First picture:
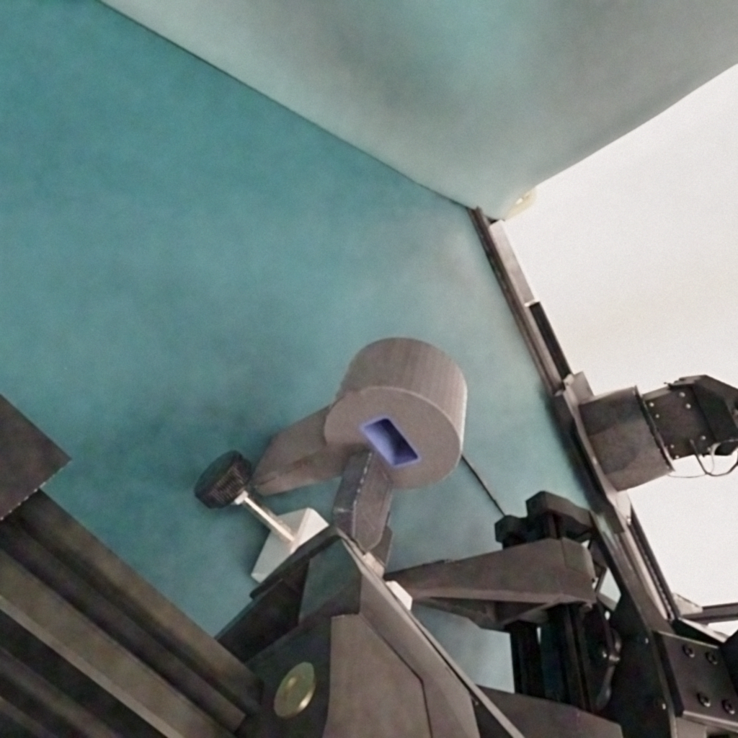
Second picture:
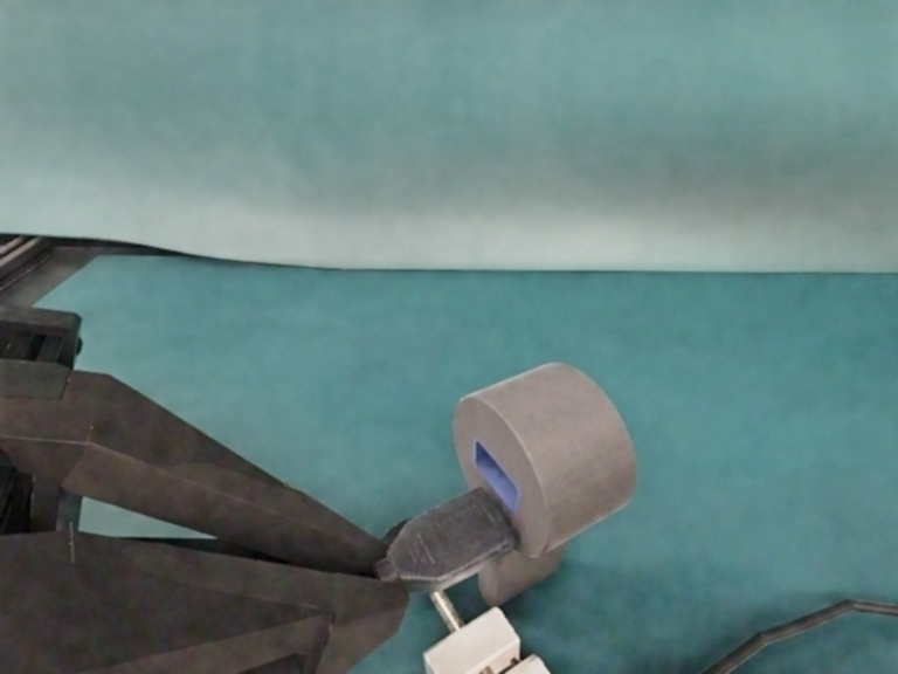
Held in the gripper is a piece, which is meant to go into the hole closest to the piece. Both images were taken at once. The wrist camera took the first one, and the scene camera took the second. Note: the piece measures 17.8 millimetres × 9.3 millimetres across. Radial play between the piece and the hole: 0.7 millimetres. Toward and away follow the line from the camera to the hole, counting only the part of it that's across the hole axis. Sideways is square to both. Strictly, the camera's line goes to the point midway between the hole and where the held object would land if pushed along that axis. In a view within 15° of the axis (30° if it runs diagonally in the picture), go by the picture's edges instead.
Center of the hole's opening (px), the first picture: [390, 443]
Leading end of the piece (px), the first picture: [373, 467]
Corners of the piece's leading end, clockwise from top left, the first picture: [349, 451], [374, 446], [396, 483], [372, 487]
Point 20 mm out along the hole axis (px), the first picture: [377, 492]
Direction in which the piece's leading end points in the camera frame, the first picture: [0.23, -0.57, 0.78]
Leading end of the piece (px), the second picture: [497, 517]
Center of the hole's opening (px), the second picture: [494, 475]
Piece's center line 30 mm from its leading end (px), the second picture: [395, 571]
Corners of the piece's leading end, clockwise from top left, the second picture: [482, 482], [519, 538], [513, 553], [478, 499]
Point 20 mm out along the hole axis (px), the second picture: [428, 507]
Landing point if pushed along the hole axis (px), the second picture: [504, 514]
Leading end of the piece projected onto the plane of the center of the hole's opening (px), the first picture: [374, 462]

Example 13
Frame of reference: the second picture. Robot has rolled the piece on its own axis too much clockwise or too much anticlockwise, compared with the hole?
clockwise

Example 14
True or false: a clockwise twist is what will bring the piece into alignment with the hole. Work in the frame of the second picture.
False

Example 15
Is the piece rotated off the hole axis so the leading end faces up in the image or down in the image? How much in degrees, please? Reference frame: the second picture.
0.0°

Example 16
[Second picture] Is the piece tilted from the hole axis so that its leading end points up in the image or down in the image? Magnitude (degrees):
0.0°

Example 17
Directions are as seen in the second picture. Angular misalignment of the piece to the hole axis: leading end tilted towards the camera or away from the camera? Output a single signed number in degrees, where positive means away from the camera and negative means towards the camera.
-1.0

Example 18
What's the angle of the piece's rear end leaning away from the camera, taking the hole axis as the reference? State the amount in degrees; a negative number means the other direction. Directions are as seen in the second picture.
1.0

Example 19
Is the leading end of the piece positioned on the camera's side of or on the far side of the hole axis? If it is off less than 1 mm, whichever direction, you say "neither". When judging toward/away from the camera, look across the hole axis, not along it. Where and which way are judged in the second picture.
Far side

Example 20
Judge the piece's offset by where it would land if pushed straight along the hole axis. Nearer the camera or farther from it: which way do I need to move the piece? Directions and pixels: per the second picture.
Nearer the camera.

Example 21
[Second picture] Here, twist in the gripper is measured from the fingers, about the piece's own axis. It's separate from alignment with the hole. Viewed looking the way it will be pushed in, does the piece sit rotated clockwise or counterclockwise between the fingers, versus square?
clockwise

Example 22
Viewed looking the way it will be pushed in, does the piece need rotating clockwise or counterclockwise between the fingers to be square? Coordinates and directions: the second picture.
counterclockwise

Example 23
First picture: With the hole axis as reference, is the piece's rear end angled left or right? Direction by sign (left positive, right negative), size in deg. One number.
1.0
